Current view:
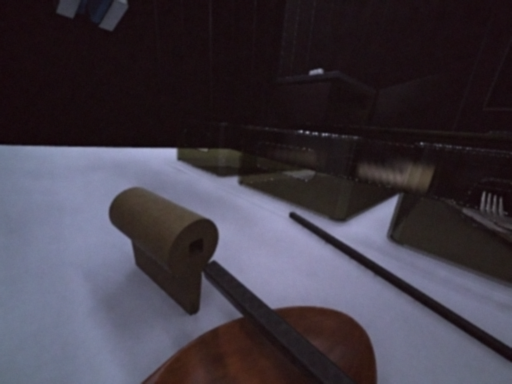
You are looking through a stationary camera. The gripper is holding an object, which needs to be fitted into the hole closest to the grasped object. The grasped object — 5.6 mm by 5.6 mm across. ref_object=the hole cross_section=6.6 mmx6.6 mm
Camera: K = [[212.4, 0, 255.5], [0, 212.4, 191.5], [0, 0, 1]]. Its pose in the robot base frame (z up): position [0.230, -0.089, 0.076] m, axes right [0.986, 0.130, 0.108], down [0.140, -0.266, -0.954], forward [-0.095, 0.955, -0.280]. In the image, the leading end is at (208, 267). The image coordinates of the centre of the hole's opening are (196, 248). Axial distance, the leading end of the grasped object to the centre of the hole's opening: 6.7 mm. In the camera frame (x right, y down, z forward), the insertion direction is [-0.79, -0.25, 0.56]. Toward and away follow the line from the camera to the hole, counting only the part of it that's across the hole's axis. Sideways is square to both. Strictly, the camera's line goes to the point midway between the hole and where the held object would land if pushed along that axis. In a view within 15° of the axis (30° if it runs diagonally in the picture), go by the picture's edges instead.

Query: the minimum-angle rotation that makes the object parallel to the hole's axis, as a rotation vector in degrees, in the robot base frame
[-1, -2, 7]

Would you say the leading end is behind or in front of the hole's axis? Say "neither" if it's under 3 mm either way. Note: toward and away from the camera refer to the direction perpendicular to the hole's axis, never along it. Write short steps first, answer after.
Leading end at (208, 267), hole at (196, 248)
Gap along the axis ≈ 6.7 mm
Pushed straight in, it lands at (196, 259)
Its miss has a component of 6.6 px away from the viewer
Scale that way ≈ 1.78 px/mm
Offset = 6.6 / 1.78 = 3.7 mm
So: behind

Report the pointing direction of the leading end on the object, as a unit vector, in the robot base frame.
[-0.80, 0.59, 0.03]

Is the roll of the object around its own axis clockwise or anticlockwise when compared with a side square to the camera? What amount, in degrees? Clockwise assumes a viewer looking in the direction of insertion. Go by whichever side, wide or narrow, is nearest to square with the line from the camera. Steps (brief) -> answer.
Across its leading end, its midline runs from (201, 272) to (214, 262)
Square to the camera, that would run from (202, 274) to (213, 261)
So it's rolled about 21° clockwise
So: 21° clockwise

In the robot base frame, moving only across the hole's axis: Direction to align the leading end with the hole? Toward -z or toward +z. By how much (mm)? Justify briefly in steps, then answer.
Move toward the bottom of the picture ≈ -3.2 mm, along [-0.36, -0.63, -0.69]
Move away from the viewer ≈ -3.7 mm, along [0.34, 0.60, -0.72]
z: -3.2 × -0.69 + -3.7 × -0.72 = 4.9 mm
So: 4.9 mm +z

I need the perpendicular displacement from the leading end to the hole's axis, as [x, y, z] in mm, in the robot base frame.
[-0.1, -0.2, 4.9]

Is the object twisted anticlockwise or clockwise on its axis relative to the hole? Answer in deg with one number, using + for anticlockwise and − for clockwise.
15

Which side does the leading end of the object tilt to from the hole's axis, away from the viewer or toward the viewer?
away

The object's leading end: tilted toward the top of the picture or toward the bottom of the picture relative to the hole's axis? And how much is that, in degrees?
6° up
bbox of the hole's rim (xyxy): [188, 236, 203, 259]
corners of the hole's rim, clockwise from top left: (188, 243), (203, 236), (203, 252), (188, 259)
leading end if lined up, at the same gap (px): (208, 255)
